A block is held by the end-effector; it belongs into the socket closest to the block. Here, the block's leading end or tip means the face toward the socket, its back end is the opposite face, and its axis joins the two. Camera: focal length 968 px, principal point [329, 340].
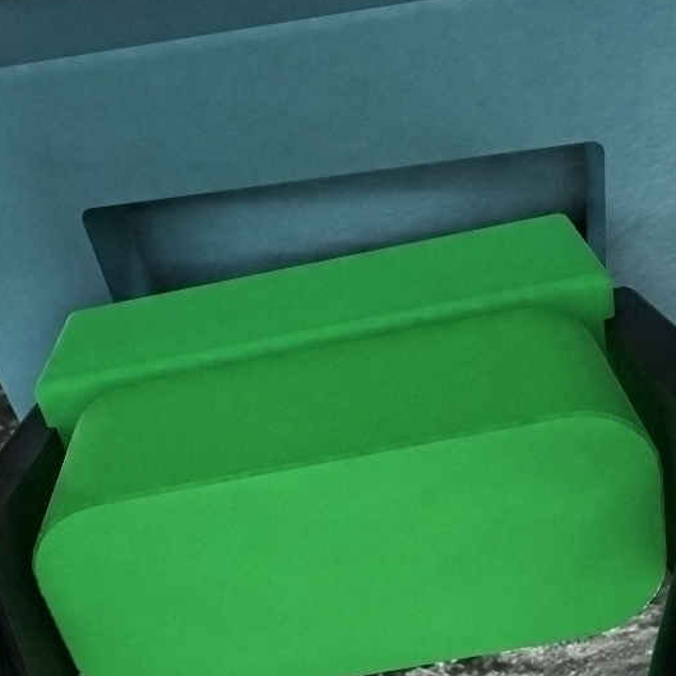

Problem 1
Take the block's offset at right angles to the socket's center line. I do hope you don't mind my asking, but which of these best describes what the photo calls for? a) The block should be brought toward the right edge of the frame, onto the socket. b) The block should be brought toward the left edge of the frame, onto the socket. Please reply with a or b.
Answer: a
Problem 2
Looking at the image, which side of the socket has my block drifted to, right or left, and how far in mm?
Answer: Left, 1.3 mm
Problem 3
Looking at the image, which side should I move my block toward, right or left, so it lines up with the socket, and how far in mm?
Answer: Right, 1.3 mm
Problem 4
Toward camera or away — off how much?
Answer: 5.0 mm away from the camera.
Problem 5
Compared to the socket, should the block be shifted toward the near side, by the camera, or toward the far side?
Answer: Toward the near side, 5.0 mm.
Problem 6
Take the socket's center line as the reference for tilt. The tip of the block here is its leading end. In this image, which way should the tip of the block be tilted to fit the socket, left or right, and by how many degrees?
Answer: Right, 4.9 degrees
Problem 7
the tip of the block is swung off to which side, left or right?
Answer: left
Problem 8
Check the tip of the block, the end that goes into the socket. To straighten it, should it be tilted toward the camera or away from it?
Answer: Toward the camera
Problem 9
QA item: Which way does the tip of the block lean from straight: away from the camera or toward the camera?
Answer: The tip leans 9.1° away from the camera.
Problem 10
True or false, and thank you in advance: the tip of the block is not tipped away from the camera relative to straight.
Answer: False
